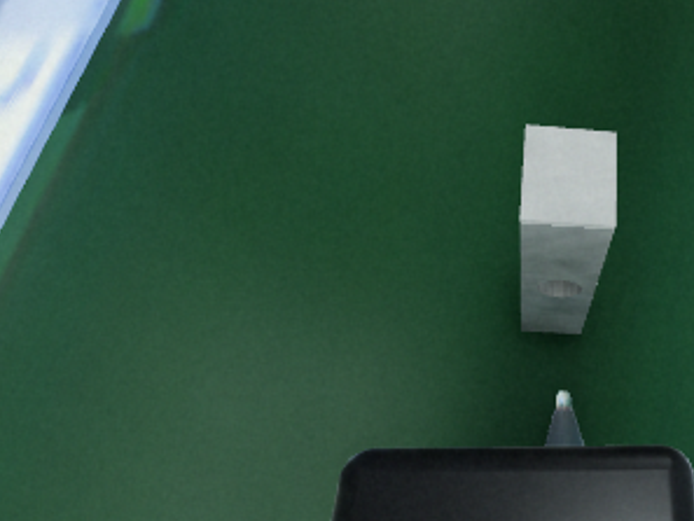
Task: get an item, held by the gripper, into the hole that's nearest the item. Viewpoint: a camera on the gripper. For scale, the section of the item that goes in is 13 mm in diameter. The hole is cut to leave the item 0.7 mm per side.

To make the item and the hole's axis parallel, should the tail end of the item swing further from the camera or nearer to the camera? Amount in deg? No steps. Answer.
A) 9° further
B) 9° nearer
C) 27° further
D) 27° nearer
B
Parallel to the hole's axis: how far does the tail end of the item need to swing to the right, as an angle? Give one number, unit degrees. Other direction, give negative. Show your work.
Leading end at (563, 391)
10 mm back along its center line: (564, 425)
If it were straight, that would be at (562, 425)
The difference has a component of 1.6 px to the right
At about 3.38 px/mm, that's 1.6 / 3.38 = 0.5 mm
Its tail end leans asin(0.5 / 10) = 3° that way, so its leading end points to the left
Final answer: -3
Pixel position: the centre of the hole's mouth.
(559, 288)
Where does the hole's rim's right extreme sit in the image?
(582, 289)
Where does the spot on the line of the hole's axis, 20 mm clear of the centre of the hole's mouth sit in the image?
(557, 349)
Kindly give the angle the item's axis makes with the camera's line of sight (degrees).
87°
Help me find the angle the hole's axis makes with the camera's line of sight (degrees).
68°
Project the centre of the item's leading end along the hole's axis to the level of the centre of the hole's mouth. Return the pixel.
(566, 288)
